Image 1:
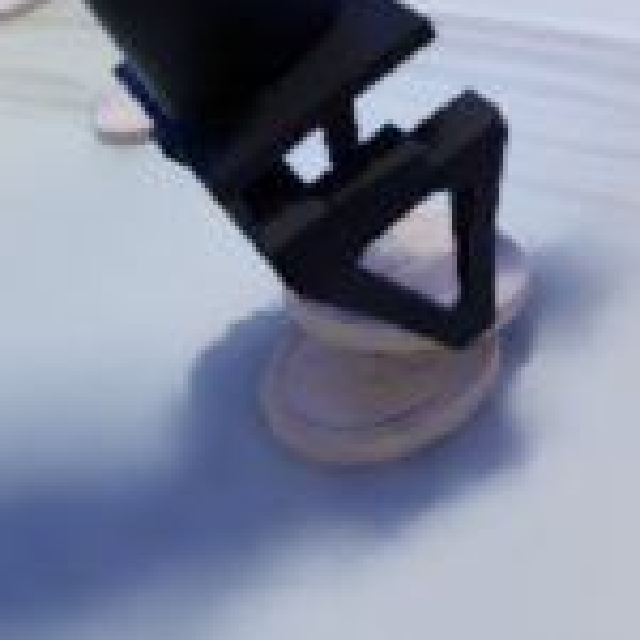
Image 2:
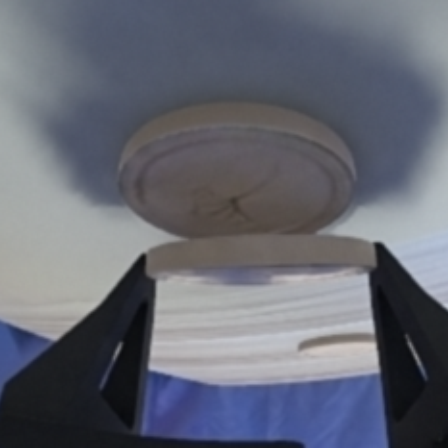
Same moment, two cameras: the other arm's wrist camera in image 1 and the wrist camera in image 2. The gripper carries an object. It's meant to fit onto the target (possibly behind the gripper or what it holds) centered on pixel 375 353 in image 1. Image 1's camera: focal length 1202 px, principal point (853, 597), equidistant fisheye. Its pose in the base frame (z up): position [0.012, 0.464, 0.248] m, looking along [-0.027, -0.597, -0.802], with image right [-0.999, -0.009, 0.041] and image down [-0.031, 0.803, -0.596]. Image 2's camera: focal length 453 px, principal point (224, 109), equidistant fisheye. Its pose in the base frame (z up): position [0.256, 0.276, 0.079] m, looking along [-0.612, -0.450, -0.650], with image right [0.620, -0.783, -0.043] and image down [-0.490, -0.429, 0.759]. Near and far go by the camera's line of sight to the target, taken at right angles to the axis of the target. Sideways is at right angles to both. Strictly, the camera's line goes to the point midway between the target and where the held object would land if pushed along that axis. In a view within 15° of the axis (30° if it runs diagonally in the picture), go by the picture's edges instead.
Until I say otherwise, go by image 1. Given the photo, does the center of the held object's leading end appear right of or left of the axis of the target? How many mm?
right, 15.1 mm

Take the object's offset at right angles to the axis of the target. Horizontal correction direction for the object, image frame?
left

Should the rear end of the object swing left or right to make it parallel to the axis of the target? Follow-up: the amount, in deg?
left, 14 degrees

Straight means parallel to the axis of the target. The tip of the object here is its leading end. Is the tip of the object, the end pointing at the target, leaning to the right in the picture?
No

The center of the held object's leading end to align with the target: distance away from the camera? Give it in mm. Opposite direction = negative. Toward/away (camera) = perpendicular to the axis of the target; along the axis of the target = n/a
-12.6

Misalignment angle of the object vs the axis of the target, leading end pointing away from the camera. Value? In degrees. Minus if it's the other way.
-6

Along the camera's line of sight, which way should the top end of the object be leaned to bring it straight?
Toward the camera
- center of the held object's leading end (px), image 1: (405, 288)
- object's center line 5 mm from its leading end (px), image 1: (405, 274)
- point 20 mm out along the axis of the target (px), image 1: (360, 305)
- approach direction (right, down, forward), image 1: [-0.04, 0.60, 0.80]
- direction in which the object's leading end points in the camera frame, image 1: [-0.21, 0.72, 0.66]
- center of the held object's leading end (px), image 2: (260, 253)
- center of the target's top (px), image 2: (236, 200)
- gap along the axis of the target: 11.7 mm
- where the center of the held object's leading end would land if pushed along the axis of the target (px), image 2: (260, 224)
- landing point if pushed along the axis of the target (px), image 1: (412, 316)
